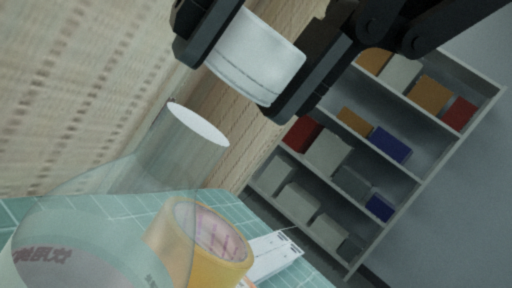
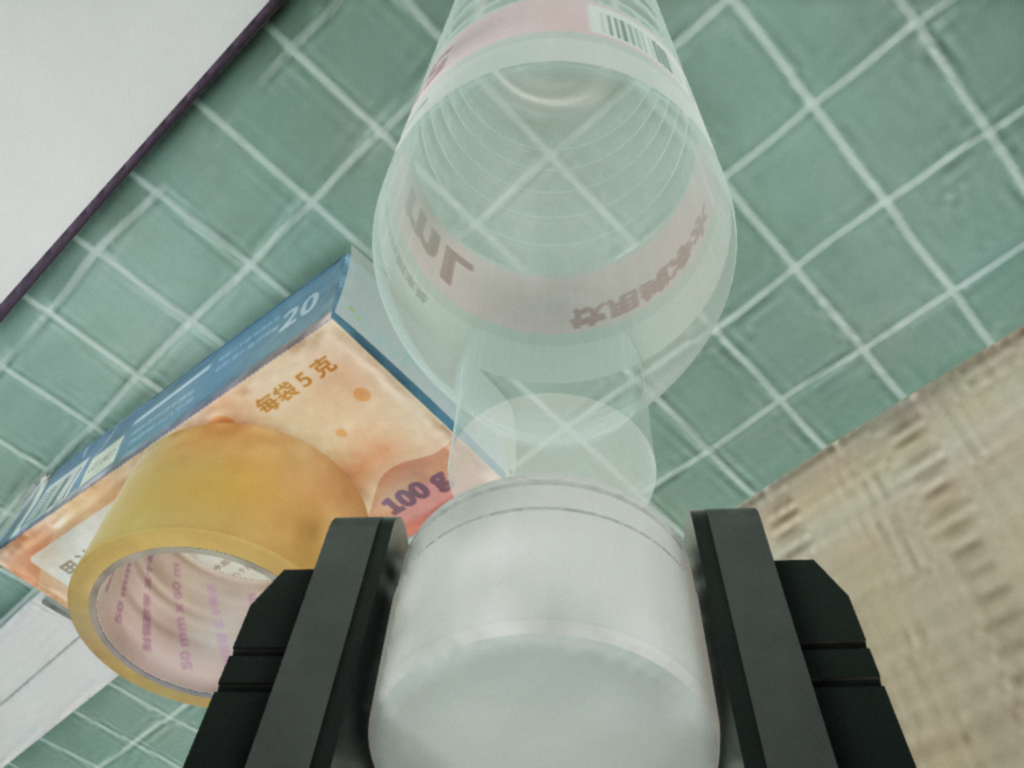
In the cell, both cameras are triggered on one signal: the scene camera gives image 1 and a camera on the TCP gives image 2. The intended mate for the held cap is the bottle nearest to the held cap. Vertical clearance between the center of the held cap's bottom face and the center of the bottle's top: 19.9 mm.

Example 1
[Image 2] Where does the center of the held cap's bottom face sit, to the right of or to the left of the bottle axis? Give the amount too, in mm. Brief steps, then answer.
Leading end at (546, 589), bottle at (551, 477)
Gap along the axis ≈ 19.9 mm
Pushed straight on, it lands at (547, 467)
Its miss has a component of 3.8 px to the left
Scale that way ≈ 8.04 px/mm
Offset = 3.8 / 8.04 = 0.5 mm
=> 0.5 mm left
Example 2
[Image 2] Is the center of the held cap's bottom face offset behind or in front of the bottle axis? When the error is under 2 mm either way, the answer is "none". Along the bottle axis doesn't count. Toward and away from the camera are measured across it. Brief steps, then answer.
Image 2: leading end at (546, 589), bottle at (551, 477)
Image 1: leading end at (233, 79), bottle at (199, 124)
Let g be the gap along the axis, d the offset away from image 2's camera, and s the offset to the right in image 2
s ≈ -0.5 mm
In image 2 it looks 11.9 mm out along the axis: 0.66 g + 0.75 d = 11.9
In image 1 it looks 19.1 mm out along the axis: 0.98 g + 0.2 d - 0.06 s = 19.1
Solving: g = 19.8 mm, d = -1.5 mm
=> none
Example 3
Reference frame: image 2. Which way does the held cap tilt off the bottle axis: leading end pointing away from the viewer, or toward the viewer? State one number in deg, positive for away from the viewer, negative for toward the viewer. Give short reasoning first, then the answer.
Leading end at (546, 589)
20 mm back along its center line: (543, 752)
If it were straight, that would be at (544, 763)
The difference has a component of 10.6 px toward the viewer
At about 6.59 px/mm, that's 10.6 / 6.59 = 1.6 mm
Its rear end leans asin(1.6 / 20) = 5° that way, so its leading end points away from the viewer
=> 5
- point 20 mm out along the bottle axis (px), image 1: (231, 77)
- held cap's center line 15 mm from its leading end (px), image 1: (260, 43)
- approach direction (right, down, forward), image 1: [-0.58, 0.80, 0.17]
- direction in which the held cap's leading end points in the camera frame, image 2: [0.05, -0.51, 0.86]
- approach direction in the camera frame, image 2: [0.04, -0.58, 0.81]
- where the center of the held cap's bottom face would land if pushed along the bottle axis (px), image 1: (200, 126)
